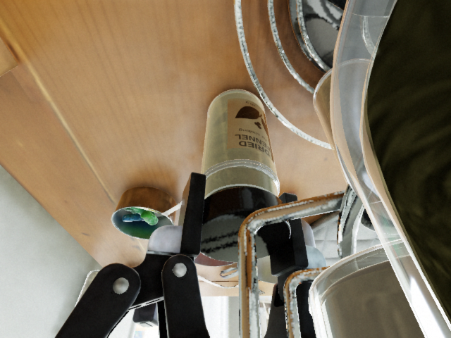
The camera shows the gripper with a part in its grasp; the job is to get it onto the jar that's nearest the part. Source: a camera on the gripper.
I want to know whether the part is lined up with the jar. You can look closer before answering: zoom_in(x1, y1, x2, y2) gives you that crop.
zoom_in(190, 140, 320, 270)
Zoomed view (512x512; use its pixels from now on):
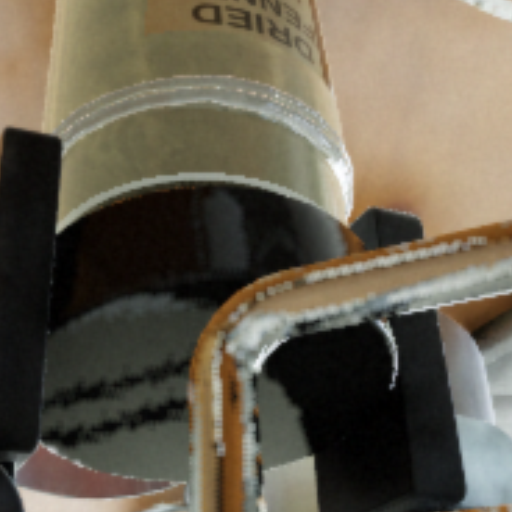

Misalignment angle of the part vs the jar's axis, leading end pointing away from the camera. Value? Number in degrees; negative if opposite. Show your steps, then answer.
If it were straight, the part would be seen about 56° from end-on
It's seen about 55° from end-on
Its back end leans 56 - 55 = 1° closer to the camera, so its leading end points farther from the camera
Final answer: 1

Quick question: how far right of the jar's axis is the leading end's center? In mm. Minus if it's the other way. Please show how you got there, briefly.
Leading end at [194, 306], jar at [195, 277]
Gap along the axis ≈ 4.2 mm
Pushed straight on, it lands at [193, 278]
Its miss has a component of 2.1 px left
Scale that way ≈ 7.81 px/mm
Offset = 2.1 / 7.81 = 0.3 mm
Final answer: -0.3

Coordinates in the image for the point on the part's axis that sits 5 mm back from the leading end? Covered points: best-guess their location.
[198, 340]

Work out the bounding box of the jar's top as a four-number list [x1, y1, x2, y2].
[36, 172, 354, 360]

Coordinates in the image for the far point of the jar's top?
[198, 360]

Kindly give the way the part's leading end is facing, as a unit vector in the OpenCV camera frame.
[-0.05, -0.69, 0.73]
